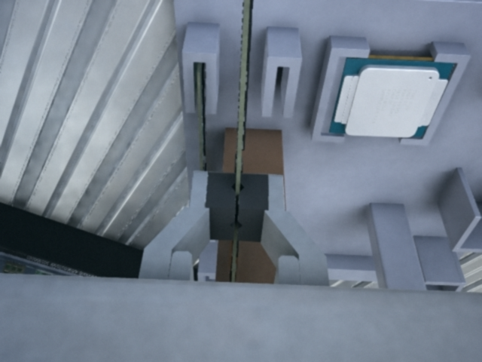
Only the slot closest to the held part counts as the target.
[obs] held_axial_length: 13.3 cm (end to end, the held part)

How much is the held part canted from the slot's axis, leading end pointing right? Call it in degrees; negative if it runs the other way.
0

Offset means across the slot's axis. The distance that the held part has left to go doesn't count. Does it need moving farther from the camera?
Yes.

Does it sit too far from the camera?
No.

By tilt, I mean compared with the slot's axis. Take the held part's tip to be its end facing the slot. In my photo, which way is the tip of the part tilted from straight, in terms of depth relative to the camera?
Toward the camera

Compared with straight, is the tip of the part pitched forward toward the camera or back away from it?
The tip is pitched forward toward the camera.

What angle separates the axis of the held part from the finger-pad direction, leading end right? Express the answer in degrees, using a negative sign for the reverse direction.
0
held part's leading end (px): (233, 260)
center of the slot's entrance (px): (233, 255)
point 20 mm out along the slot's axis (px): (235, 229)
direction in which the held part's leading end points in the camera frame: [-0.04, 0.68, 0.73]
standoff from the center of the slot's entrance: 2 mm
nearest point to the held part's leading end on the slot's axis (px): (233, 252)
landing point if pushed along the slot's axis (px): (233, 262)
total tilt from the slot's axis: 2 degrees
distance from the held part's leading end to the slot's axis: 4 mm
